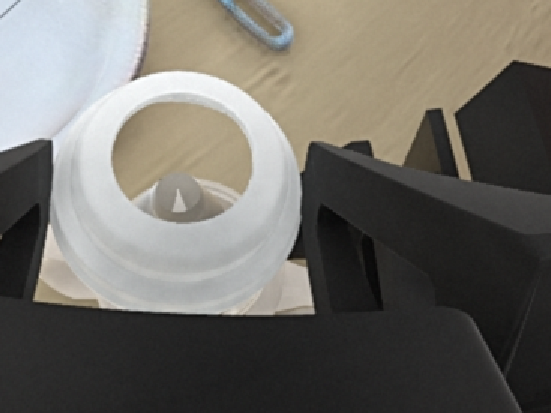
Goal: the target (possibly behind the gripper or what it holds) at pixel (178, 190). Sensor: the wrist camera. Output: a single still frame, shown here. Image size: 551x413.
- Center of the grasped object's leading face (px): [174, 199]
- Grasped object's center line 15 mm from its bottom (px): [180, 173]
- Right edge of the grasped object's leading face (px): [297, 196]
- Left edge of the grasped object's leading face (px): [49, 195]
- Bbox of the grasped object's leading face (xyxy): [49, 91, 298, 320]
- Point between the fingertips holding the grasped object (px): [178, 171]
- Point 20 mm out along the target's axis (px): [177, 147]
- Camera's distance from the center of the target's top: 14.3 cm
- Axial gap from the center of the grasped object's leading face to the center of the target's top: 4 mm
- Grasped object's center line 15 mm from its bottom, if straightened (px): [174, 167]
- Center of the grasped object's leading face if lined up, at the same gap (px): [178, 183]
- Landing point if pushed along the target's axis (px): [175, 206]

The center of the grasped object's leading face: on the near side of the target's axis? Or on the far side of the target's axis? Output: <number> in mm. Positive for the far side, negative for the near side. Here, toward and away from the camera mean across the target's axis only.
-4

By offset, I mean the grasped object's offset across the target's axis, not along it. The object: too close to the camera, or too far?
Too close

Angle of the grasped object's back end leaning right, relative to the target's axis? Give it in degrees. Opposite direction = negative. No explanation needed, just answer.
4

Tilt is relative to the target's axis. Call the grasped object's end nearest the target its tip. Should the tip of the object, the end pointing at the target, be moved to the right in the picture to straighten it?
Yes

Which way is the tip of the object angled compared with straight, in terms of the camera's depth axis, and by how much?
Away from the camera, 4°

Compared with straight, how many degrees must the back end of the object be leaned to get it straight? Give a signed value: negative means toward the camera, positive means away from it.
+4°

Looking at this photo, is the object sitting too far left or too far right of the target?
It's sitting too far left.
